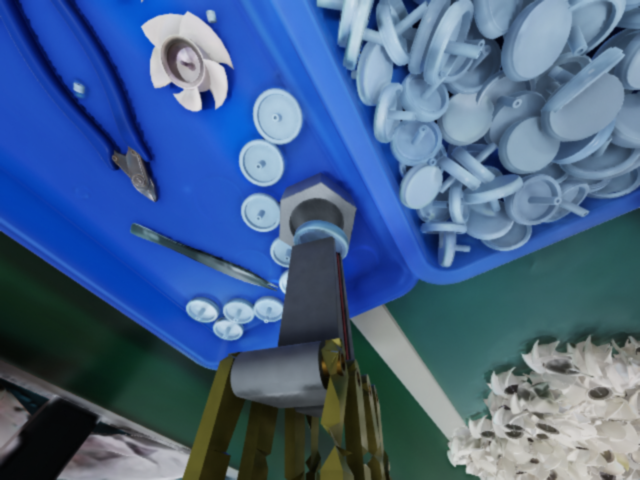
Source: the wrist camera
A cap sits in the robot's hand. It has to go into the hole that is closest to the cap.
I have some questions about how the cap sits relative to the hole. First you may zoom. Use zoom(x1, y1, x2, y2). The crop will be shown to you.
zoom(280, 160, 390, 270)
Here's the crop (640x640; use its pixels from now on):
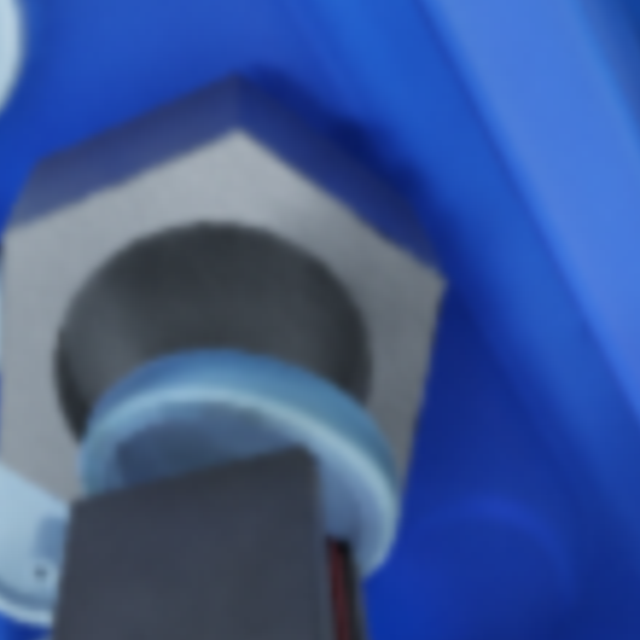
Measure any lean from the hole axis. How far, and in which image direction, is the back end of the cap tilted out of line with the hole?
14° to the left
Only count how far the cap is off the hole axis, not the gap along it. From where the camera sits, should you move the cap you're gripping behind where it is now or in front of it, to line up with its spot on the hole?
Behind
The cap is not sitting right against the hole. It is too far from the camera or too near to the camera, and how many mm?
Too near to the camera, by 2 mm.
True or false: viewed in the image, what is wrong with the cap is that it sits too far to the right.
True
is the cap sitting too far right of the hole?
yes
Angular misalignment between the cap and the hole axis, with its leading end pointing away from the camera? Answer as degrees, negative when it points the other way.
-21
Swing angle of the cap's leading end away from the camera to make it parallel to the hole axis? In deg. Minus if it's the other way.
21
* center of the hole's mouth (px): [213, 375]
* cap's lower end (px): [246, 459]
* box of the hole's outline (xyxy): [54, 221, 372, 513]
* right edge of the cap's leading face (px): [397, 484]
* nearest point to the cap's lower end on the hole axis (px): [212, 473]
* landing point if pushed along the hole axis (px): [242, 363]
